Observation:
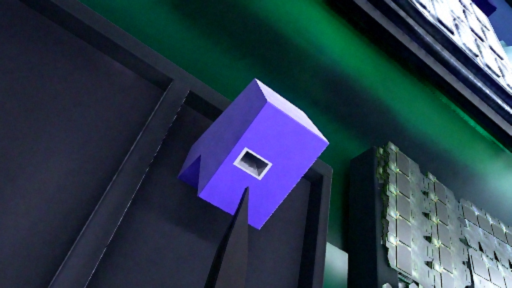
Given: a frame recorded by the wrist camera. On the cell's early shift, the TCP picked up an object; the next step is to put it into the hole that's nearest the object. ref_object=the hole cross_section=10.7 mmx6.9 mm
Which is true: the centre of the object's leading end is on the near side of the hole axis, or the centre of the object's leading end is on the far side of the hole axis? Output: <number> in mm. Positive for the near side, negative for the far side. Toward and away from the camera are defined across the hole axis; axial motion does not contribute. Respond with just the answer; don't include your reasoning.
-1.8

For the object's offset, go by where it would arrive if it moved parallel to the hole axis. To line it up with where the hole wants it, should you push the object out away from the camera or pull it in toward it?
Pull in

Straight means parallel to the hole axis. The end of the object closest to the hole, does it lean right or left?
It leans right.

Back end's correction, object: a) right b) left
a

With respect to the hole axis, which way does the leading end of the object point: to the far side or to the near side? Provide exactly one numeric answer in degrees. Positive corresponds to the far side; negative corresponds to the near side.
-1

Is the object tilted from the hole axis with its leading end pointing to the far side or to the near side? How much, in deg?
1° to the near side

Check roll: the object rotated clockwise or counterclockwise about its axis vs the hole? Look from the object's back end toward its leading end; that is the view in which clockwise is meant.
clockwise

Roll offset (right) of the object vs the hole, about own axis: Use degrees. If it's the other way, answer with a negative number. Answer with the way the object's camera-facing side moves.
13
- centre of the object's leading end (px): (247, 187)
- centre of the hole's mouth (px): (252, 164)
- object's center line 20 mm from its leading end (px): (238, 222)
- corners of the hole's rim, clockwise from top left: (246, 150), (268, 164), (258, 177), (236, 163)
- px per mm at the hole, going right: 2.5
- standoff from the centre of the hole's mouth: 14.9 mm
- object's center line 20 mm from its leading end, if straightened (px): (252, 219)
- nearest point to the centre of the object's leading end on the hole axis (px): (257, 181)
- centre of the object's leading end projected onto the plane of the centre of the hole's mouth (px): (243, 169)
